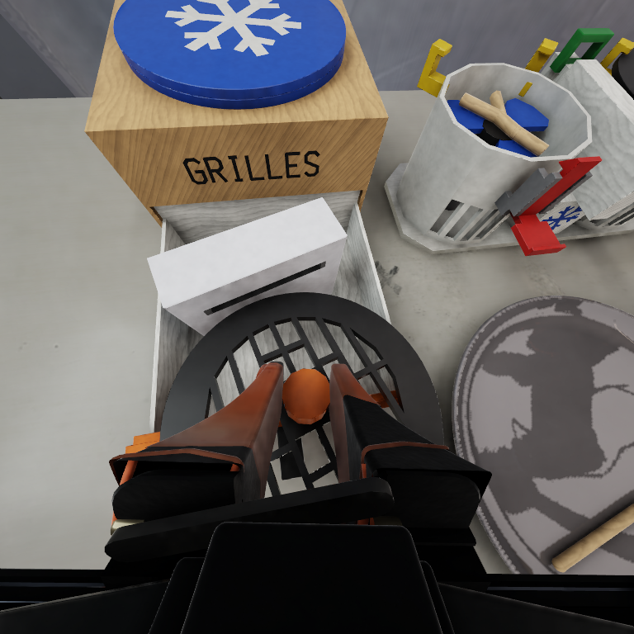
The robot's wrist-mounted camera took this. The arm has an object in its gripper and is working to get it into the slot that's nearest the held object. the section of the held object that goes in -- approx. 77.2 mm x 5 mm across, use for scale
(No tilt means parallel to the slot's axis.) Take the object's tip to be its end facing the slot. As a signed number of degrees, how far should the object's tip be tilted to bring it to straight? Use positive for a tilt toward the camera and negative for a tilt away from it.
+10°

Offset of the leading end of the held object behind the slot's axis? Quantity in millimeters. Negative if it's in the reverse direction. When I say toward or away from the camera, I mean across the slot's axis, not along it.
8.5

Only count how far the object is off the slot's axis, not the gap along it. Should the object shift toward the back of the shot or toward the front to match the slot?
Toward the front

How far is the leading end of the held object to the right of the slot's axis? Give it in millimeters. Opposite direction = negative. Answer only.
-8.8

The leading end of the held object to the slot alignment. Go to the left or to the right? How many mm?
Right, 8.8 mm

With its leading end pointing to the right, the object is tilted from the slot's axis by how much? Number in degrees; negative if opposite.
0

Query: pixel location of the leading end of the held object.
x=261, y=301

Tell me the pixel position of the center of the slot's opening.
x=268, y=287

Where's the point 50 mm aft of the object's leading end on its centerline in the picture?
x=289, y=363

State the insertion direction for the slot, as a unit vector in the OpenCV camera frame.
[-0.45, -0.85, 0.28]

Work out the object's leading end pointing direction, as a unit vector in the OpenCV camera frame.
[-0.44, -0.78, 0.45]

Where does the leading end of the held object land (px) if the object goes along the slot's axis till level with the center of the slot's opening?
x=259, y=297

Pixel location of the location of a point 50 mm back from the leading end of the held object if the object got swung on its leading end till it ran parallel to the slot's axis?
x=291, y=366
